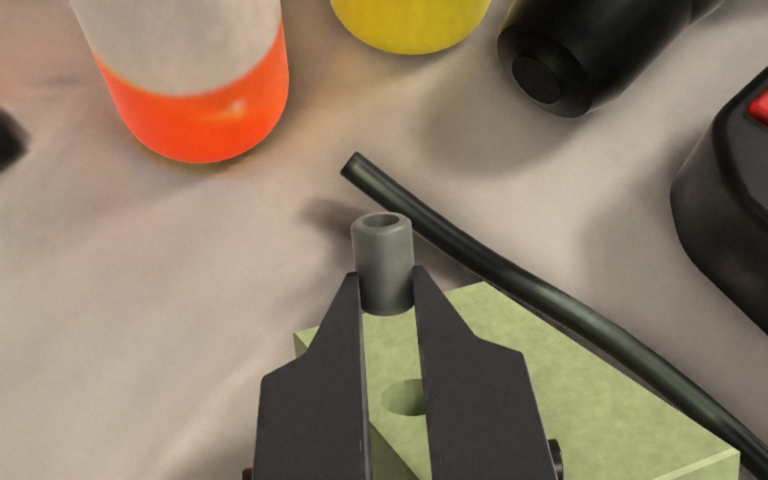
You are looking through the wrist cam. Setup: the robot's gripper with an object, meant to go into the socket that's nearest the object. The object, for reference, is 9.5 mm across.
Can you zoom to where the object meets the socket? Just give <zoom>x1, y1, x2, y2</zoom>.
<zoom>260, 100, 640, 480</zoom>
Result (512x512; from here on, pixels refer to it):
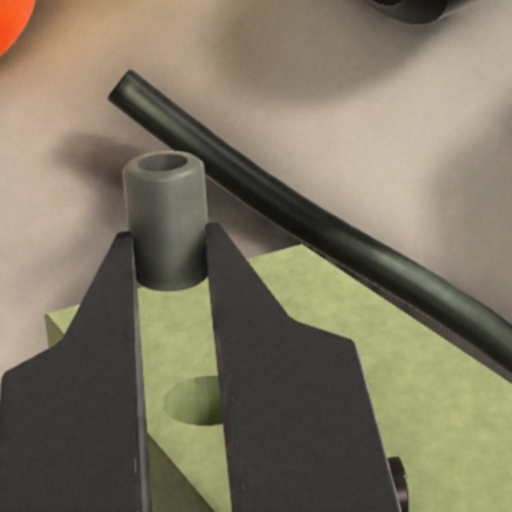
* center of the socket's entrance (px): (209, 399)
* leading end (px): (172, 276)
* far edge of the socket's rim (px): (207, 375)
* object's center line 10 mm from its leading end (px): (165, 199)
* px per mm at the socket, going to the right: 7.8
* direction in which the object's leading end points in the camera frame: [0.08, 0.93, 0.35]
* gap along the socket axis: 18.7 mm
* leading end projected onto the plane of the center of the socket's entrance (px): (183, 409)
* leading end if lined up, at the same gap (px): (199, 268)
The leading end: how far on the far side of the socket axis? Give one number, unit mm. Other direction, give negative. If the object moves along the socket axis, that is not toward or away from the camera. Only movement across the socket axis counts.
-1.8
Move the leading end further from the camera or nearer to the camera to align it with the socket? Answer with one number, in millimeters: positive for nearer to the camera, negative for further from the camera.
-1.8
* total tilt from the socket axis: 1 degree
